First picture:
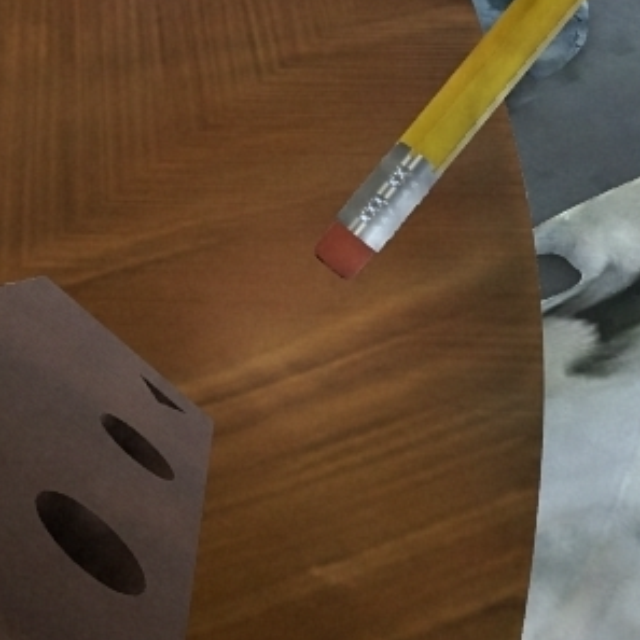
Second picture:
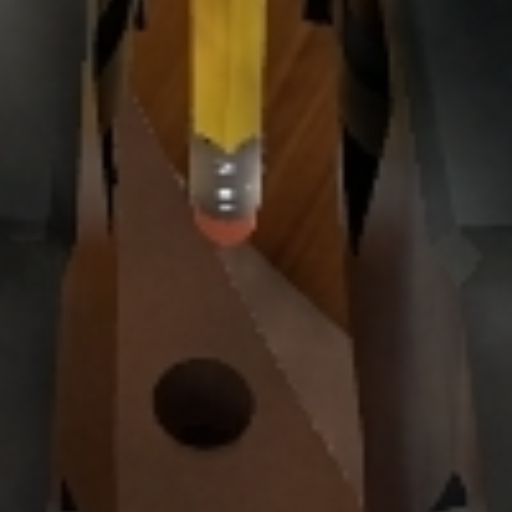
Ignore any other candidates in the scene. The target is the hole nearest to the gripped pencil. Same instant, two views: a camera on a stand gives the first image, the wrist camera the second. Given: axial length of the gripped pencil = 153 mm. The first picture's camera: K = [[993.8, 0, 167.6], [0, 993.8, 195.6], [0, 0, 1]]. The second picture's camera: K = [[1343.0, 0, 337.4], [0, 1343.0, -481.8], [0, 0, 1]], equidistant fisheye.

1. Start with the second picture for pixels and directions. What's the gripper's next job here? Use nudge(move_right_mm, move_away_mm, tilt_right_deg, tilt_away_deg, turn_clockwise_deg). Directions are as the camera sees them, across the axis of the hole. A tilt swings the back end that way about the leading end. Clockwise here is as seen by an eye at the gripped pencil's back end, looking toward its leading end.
nudge(-2.3, -5.9, 0, 1, 0)
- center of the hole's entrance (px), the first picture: (137, 445)
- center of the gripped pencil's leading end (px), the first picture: (328, 268)
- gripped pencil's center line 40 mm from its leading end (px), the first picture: (521, 35)
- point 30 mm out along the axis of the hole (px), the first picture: (286, 268)
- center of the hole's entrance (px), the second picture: (203, 402)
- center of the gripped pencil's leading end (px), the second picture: (225, 221)
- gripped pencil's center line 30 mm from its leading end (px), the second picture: (228, 45)
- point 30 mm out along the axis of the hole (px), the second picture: (203, 282)
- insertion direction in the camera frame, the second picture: [-0.07, 0.90, 0.42]
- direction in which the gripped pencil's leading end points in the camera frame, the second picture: [-0.07, 0.90, 0.43]
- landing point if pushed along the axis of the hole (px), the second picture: (221, 364)
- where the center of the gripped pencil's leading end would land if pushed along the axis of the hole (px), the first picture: (166, 461)
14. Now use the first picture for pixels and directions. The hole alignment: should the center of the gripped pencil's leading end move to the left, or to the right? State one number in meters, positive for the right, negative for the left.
-0.0042
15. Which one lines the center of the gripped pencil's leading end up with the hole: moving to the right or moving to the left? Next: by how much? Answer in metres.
left, 0.0042 m
